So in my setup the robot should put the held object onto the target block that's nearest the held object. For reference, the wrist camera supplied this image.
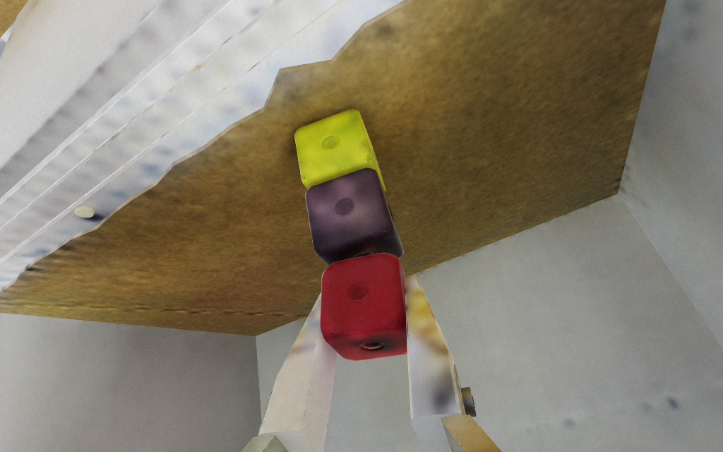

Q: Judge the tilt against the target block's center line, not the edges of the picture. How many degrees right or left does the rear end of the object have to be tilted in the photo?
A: 10° right.
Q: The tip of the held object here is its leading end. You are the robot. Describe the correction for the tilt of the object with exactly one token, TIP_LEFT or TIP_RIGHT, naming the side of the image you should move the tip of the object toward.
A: TIP_LEFT
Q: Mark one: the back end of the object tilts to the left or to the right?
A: left
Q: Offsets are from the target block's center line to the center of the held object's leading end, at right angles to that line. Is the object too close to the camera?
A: No.
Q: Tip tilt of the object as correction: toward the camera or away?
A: As correction, the tip should be tilted 11° toward the camera.
